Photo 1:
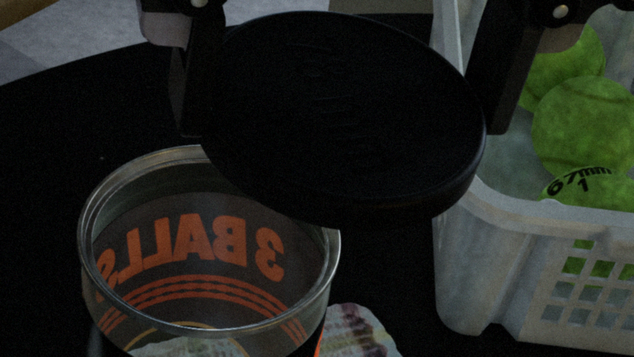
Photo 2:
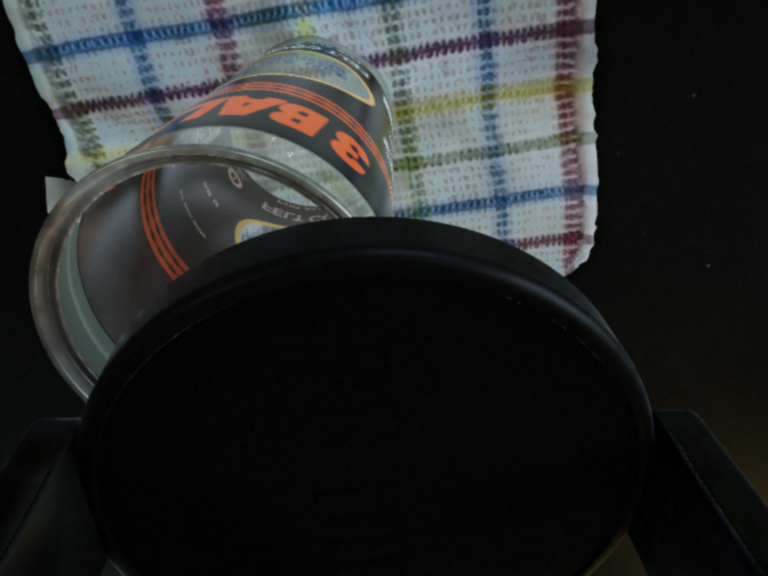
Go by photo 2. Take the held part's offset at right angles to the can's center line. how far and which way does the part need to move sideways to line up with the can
31.2 mm left
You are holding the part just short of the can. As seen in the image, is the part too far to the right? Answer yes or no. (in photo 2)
Yes
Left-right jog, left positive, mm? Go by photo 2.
31.2 mm
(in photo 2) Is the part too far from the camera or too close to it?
Too close to the camera, by 9.5 mm.
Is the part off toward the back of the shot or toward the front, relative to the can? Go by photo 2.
Toward the front
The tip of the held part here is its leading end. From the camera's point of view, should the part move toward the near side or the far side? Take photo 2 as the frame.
Toward the far side.
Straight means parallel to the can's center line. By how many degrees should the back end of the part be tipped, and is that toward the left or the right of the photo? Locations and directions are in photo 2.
4°, toward the left.
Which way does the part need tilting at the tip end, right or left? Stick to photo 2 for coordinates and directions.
Right
